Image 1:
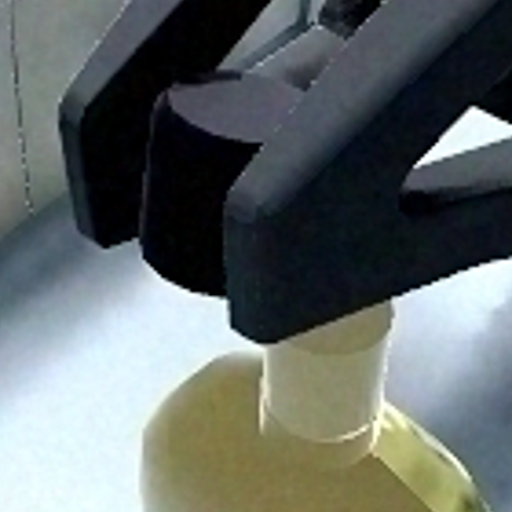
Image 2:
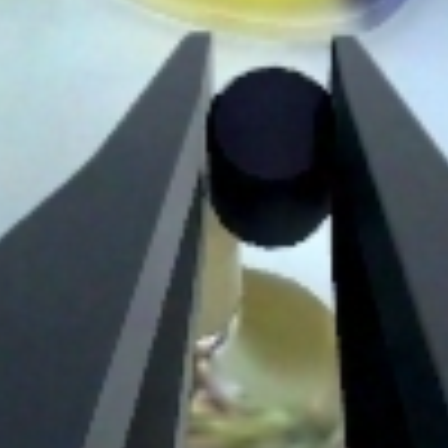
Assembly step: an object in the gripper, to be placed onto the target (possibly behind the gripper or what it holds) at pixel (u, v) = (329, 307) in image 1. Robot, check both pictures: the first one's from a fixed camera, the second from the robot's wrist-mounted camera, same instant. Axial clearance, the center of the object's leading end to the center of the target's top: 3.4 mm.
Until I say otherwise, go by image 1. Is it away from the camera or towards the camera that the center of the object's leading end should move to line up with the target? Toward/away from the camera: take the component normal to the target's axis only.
Towards

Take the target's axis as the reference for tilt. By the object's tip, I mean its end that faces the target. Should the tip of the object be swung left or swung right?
It should be swung right.

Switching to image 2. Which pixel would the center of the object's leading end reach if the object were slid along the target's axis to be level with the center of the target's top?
(271, 203)

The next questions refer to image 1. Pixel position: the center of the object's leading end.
(223, 252)

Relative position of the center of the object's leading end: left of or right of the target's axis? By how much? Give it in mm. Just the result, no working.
Left, 9.5 mm

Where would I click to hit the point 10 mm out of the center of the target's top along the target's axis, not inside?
(338, 218)

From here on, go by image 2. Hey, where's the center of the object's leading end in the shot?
(271, 184)

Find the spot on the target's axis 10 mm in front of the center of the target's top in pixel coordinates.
(190, 169)

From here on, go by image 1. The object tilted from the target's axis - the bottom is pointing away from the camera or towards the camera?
Towards

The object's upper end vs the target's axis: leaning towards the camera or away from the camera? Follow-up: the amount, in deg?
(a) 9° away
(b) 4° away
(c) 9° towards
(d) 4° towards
a

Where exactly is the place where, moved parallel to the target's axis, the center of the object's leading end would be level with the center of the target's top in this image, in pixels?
(223, 280)

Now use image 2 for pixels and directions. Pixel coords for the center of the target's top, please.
(191, 228)

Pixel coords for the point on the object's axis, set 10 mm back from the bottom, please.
(273, 139)

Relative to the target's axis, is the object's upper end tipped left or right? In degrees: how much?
Left, 1°
